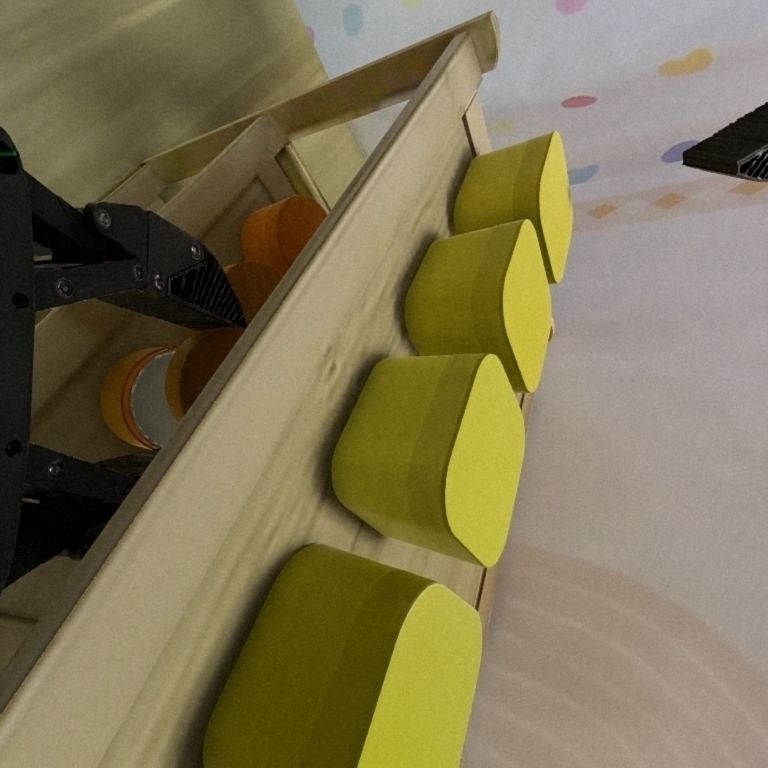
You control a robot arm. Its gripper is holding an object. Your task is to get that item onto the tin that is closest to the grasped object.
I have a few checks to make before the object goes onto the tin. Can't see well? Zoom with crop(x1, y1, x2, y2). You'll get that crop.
crop(50, 210, 320, 480)
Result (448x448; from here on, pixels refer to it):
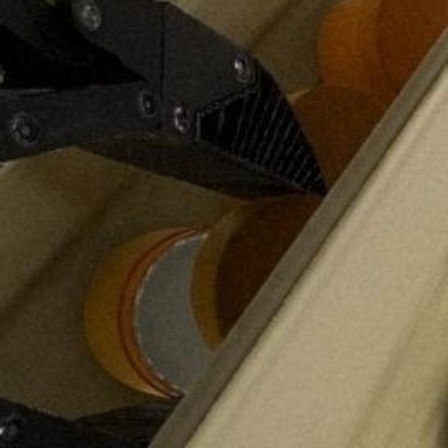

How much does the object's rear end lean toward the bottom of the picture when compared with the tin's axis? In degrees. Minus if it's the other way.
-1

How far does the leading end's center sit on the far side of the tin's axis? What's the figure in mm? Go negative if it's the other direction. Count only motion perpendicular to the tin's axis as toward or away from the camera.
+6

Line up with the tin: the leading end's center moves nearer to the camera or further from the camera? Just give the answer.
Nearer

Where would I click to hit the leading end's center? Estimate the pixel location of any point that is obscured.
(286, 290)

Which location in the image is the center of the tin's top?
(228, 315)

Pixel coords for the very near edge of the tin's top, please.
(131, 312)

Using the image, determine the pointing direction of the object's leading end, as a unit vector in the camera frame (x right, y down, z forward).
[-0.83, 0.00, 0.56]

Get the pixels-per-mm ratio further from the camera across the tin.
3.4

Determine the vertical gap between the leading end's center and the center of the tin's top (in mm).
18 mm

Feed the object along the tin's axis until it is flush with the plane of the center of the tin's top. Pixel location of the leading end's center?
(250, 289)

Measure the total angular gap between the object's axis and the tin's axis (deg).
1°
